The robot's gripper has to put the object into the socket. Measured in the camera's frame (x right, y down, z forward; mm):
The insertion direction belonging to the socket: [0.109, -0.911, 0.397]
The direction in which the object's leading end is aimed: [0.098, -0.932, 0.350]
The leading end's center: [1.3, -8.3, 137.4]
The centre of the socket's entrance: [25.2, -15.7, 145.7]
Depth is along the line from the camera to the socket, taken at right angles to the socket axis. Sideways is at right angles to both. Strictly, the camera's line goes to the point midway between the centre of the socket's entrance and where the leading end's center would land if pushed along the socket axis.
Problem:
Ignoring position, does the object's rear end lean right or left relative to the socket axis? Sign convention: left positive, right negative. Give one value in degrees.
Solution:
-1
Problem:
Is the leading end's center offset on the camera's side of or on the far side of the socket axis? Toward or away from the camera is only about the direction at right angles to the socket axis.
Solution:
Camera's side
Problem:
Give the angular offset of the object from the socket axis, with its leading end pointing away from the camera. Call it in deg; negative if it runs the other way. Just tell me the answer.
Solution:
-3
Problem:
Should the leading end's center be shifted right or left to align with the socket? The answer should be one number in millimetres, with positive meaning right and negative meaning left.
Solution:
+22.4
